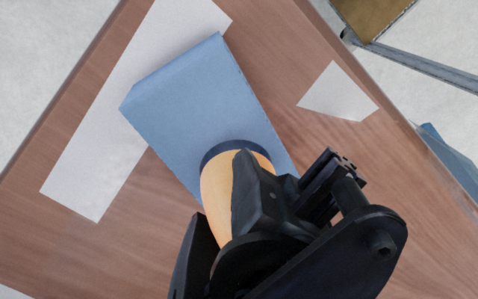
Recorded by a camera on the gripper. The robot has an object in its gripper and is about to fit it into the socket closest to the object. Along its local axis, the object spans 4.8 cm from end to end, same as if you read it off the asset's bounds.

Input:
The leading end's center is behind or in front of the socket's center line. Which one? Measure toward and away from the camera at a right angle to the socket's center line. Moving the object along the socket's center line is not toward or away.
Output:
In front
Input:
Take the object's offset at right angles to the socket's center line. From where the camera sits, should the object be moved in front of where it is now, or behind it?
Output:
behind
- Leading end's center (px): (237, 179)
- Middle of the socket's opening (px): (236, 171)
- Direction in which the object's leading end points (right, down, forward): [-0.10, -0.51, 0.86]
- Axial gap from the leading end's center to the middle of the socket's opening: 12.7 mm
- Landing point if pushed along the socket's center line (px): (235, 165)
